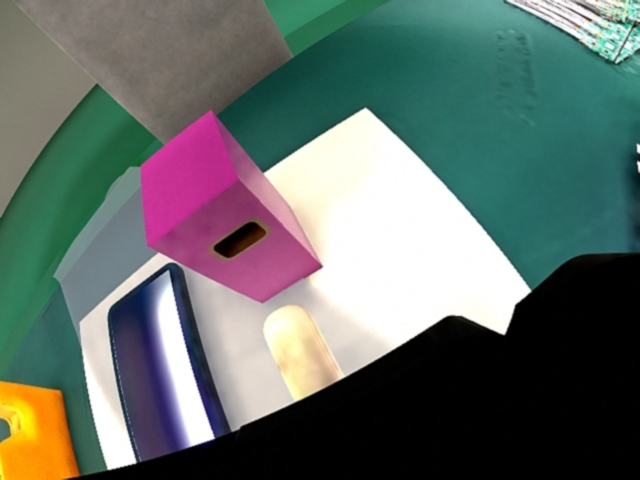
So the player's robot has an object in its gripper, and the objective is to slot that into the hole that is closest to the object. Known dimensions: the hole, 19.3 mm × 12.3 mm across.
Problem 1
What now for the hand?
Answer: Roll the object 5° anticlockwise, as seen from its rear end. Shift the object 4.2 mm to the left and 6.1 mm toward the viewer. Then guide it straight in.
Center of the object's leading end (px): (281, 310)
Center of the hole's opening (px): (239, 240)
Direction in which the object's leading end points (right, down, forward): [-0.44, -0.74, 0.51]
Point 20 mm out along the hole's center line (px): (257, 285)
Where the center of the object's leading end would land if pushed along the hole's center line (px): (253, 245)
